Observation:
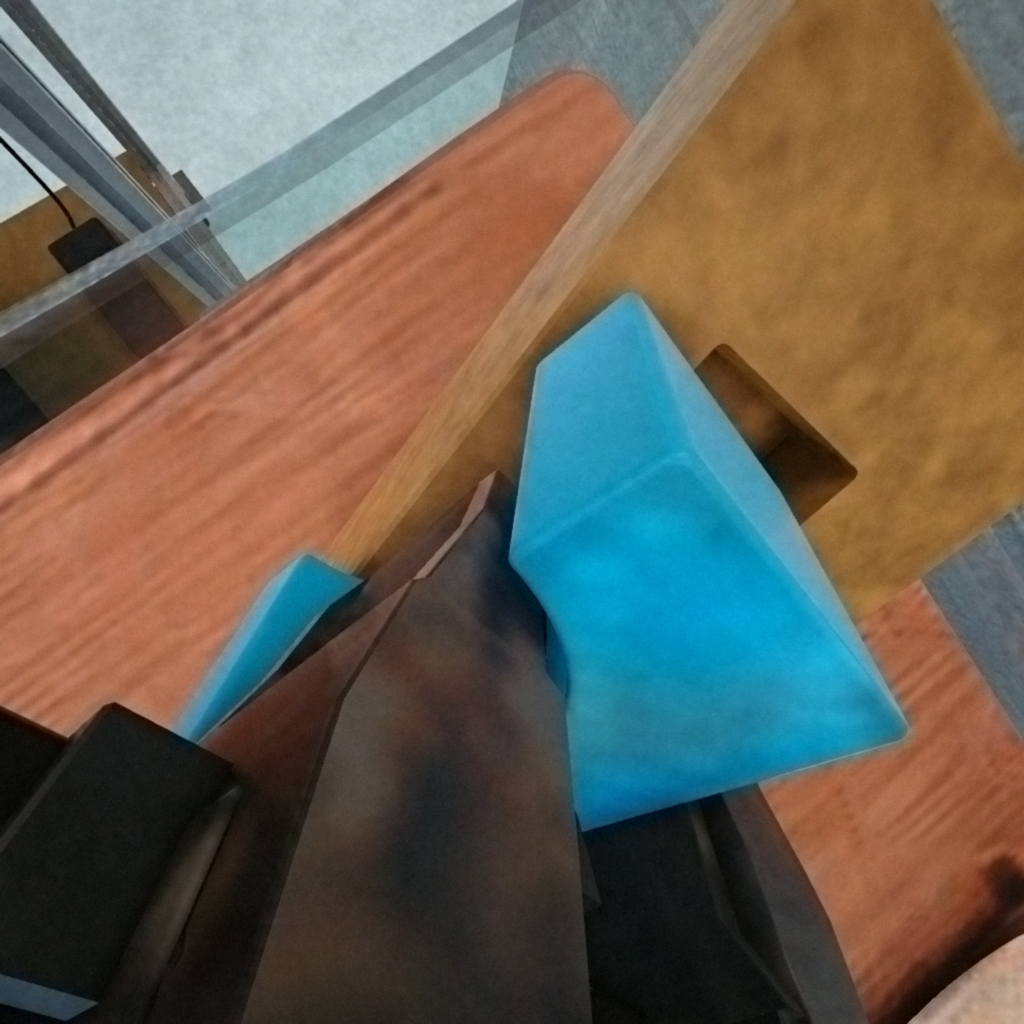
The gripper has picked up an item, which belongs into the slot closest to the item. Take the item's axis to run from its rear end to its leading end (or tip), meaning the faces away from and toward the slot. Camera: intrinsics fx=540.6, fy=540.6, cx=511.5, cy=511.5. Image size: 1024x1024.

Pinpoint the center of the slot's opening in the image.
(630, 570)
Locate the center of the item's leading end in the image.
(493, 545)
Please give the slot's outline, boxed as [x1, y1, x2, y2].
[428, 339, 861, 721]
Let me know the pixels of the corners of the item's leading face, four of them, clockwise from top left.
(265, 583), (632, 285), (784, 495), (416, 689)
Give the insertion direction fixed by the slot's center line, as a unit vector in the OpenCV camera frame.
[-0.09, -0.52, 0.85]
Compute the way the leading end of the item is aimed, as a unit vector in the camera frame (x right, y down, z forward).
[0.09, -0.59, 0.80]
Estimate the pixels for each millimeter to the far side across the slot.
5.0
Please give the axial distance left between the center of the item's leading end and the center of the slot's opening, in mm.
8 mm
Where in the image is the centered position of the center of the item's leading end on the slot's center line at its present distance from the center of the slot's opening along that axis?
(646, 606)
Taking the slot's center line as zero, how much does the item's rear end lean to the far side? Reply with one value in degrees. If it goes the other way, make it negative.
+2
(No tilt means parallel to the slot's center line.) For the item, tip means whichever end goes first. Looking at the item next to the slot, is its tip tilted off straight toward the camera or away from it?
Its tip is tilted off toward the camera.
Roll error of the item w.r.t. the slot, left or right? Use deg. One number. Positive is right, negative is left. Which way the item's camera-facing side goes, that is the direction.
+10
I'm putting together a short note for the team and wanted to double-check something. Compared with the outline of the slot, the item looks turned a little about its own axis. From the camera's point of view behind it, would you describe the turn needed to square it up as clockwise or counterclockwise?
Counterclockwise
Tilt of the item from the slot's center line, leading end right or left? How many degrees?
right, 11°
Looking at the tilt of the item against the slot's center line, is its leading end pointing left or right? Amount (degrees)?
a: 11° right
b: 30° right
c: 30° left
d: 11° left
a
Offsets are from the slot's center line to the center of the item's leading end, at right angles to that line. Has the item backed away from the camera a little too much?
No
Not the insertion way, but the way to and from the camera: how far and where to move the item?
17 mm farther from the camera
